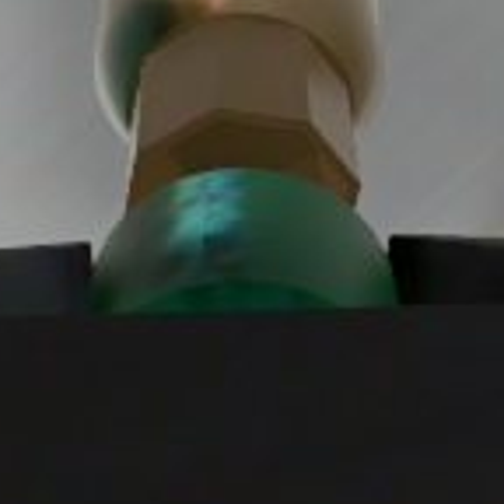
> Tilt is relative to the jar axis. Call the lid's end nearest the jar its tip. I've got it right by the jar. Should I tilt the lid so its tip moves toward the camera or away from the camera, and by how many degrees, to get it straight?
Tip toward the camera, 9.9°

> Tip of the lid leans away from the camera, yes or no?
Yes

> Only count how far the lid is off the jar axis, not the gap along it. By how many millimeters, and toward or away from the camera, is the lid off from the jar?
3.6 mm away from the camera.

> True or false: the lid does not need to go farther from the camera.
True
